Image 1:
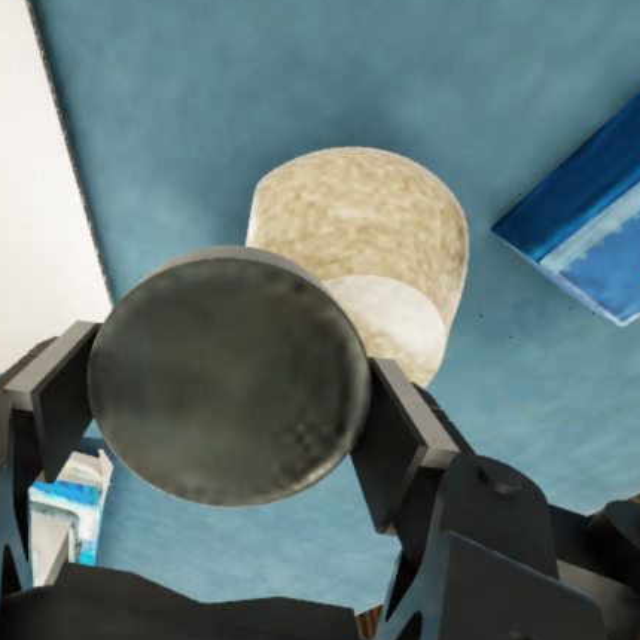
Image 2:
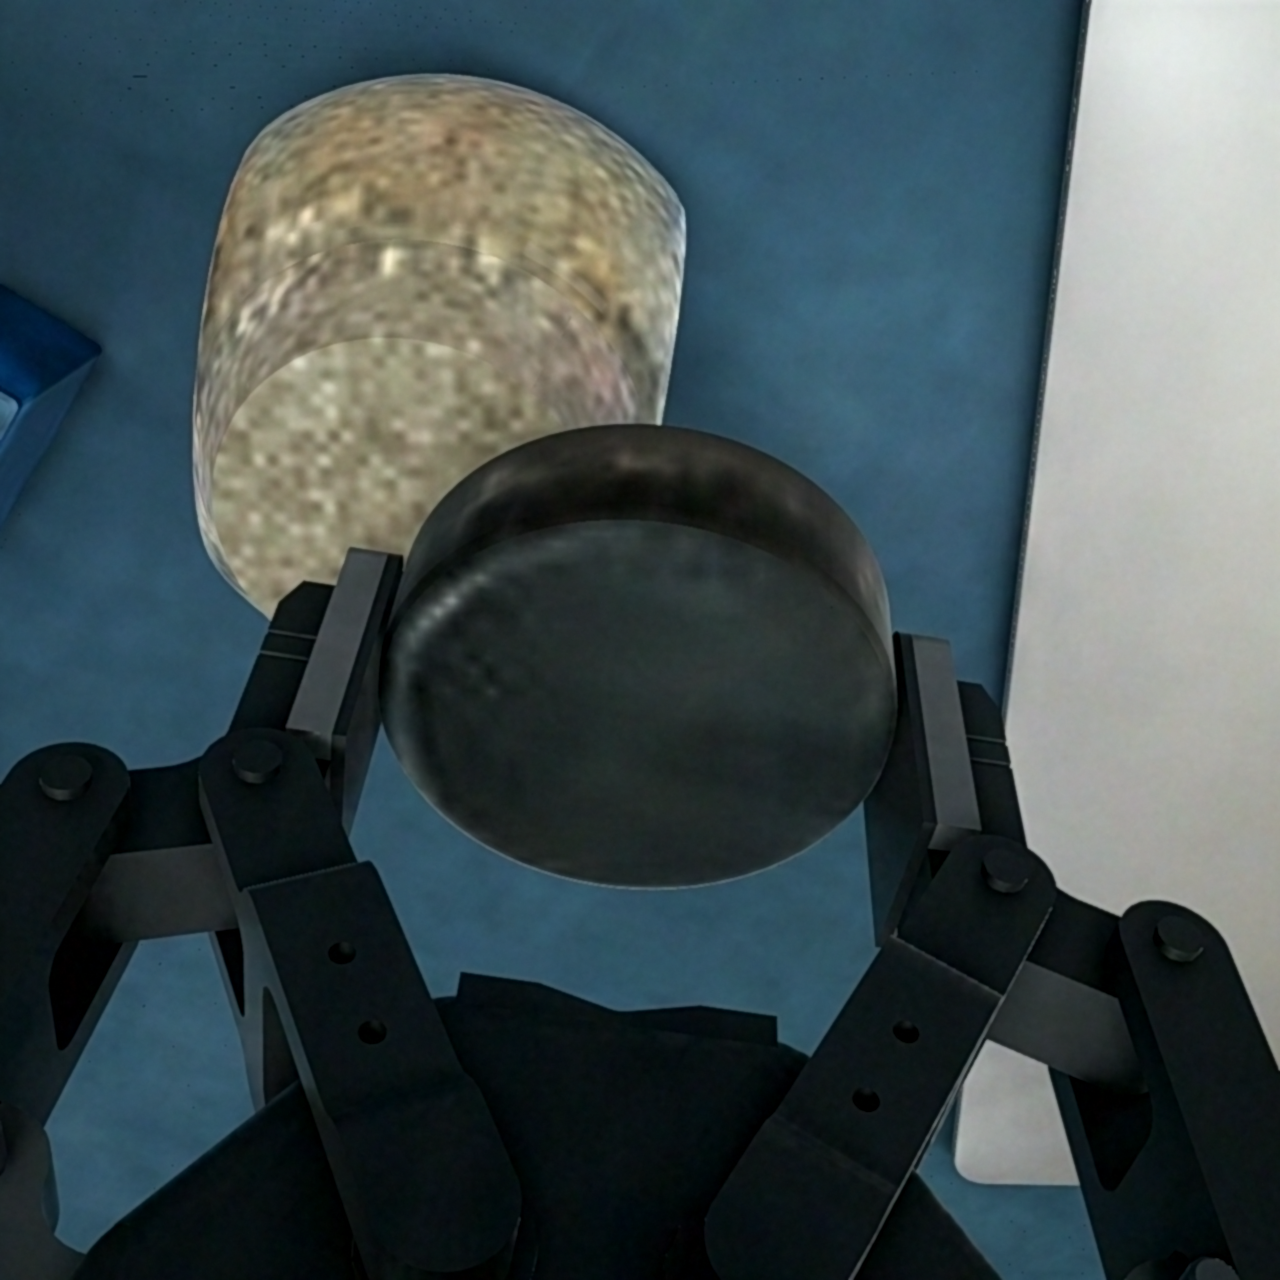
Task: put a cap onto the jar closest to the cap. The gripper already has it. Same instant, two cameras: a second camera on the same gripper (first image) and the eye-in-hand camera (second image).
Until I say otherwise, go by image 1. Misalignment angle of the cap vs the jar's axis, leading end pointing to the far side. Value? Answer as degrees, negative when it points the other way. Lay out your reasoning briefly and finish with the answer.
If it were straight, the cap would be seen about 36° from end-on
It's seen about 26° from end-on
Its tail end leans 36 - 26 = 10° to the near side, so its leading end points to the far side
Answer: 10
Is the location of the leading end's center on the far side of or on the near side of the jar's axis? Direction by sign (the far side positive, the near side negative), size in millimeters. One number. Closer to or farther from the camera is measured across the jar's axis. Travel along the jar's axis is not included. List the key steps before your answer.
Image 1: leading end at (227, 370), jar at (344, 360)
Image 2: leading end at (643, 627), jar at (404, 520)
Let g be the gap along the axis, d the offset away from image 1's camera, and s the offset to the right in image 1
s ≈ -33.2 mm
In image 1 it looks -5.4 mm out along the axis: 0.58 g + 0.79 d + 0.18 s = -5.4
In image 2 it looks 3.5 mm out along the axis: 0.48 g - 0.78 d + 0.4 s = 3.5
Solving: g = 16.5 mm, d = -11.4 mm
Answer: -11.4
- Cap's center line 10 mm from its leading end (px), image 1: (225, 388)
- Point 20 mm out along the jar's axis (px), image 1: (356, 403)
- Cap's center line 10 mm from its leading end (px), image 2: (638, 677)
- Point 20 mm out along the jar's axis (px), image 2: (381, 589)
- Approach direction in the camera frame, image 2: [0.02, -0.52, 0.85]
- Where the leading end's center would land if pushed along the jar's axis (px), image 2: (645, 568)
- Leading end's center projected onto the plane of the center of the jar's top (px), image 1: (231, 339)
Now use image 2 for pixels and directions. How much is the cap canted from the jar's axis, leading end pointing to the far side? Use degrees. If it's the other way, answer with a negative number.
-10
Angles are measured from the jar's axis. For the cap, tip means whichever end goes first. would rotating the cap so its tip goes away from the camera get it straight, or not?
yes
